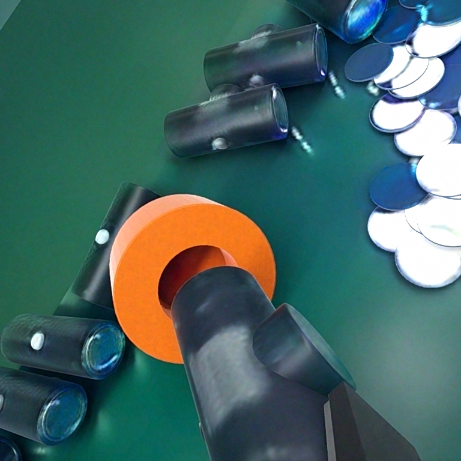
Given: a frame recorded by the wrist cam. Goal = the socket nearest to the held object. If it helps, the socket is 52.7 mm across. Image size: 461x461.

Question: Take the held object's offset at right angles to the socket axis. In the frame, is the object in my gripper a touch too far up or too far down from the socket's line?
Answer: up
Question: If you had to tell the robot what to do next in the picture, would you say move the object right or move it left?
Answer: I'd say move it right.
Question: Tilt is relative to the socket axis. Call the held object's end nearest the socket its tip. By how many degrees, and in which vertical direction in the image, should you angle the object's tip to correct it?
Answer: 17° down
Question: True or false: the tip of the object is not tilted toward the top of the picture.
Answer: False
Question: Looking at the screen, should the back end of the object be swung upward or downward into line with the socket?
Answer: upward
